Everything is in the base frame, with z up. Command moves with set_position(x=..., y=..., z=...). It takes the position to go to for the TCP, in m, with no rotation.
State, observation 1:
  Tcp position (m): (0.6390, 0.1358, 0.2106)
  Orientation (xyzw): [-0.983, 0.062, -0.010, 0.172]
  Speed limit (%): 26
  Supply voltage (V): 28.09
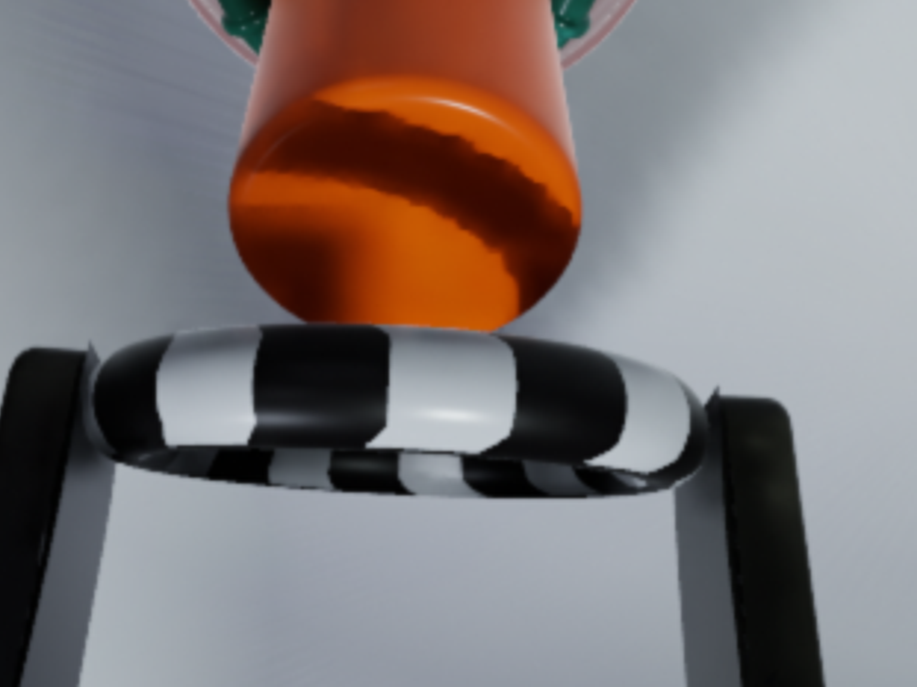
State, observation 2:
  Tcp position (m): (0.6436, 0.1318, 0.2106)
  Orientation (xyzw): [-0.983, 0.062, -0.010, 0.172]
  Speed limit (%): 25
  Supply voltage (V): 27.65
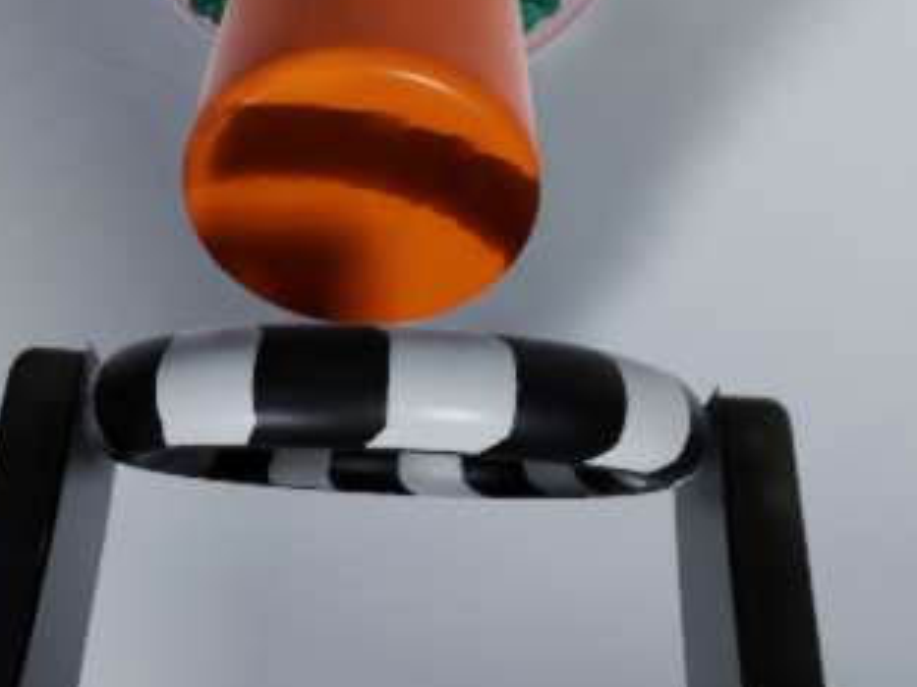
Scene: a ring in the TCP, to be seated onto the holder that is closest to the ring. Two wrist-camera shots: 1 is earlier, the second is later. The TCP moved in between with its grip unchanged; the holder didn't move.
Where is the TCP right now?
(0.6436, 0.1318, 0.2106)
